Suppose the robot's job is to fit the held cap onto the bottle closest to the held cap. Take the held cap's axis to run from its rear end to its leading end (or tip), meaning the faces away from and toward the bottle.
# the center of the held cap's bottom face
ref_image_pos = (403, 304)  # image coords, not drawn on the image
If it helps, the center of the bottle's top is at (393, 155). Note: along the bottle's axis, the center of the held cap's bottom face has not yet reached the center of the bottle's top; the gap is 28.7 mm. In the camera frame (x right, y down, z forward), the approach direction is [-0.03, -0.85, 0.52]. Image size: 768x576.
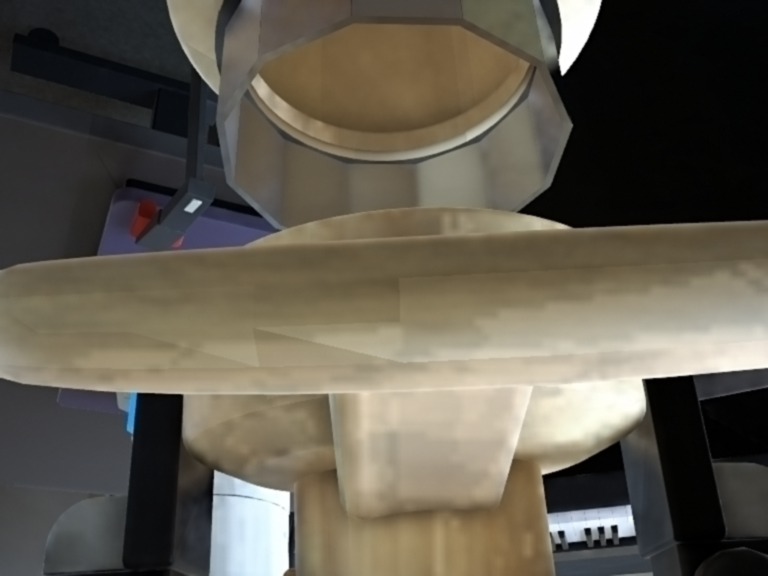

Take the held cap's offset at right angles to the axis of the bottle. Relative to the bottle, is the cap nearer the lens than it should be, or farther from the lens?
Farther
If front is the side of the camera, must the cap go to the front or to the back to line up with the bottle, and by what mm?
To the front, 4 mm.
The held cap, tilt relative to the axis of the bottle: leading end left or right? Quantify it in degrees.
left, 1°
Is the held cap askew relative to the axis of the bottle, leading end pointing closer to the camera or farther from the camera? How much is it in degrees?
closer, 9°
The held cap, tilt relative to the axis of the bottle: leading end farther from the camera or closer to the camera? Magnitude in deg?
closer, 9°
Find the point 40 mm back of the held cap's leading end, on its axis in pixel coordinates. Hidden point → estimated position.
(423, 555)
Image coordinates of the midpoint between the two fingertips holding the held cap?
(404, 289)
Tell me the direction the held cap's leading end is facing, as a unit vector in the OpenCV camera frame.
[-0.06, -0.92, 0.38]
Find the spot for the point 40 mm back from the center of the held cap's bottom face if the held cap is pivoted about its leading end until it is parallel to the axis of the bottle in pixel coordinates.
(417, 549)
